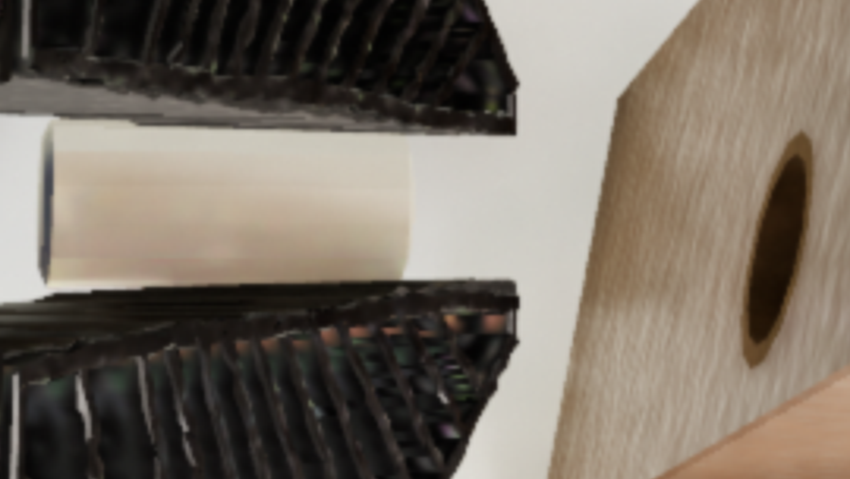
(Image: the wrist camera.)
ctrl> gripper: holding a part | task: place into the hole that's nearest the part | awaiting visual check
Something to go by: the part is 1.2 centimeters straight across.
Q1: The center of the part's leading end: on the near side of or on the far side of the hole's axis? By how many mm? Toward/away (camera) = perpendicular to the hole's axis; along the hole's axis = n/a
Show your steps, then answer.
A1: Leading end at (403, 206), hole at (776, 249)
Gap along the axis ≈ 26.3 mm
Pushed straight in, it lands at (743, 276)
Its miss has a component of 26.5 px to the far side
Scale that way ≈ 2.78 px/mm
Offset = 26.5 / 2.78 = 9.5 mm
So: Far side, 9.5 mm
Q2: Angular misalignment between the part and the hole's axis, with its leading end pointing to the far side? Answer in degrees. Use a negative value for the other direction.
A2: 5
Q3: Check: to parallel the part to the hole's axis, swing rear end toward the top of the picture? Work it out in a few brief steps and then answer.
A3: Leading end at (403, 206)
20 mm back along its center line: (118, 204)
If it were straight, that would be at (125, 148)
The difference has a component of 55.3 px toward the bottom of the picture
At about 13.99 px/mm, that's 55.3 / 13.99 = 4.0 mm
Its rear end leans asin(4.0 / 20) = 12° that way, so its leading end points toward the top of the picture
So: Yes
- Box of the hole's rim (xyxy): [747, 153, 806, 345]
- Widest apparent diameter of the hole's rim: 196 px
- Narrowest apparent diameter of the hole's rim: 41 px
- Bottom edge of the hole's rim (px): (755, 345)
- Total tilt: 12°
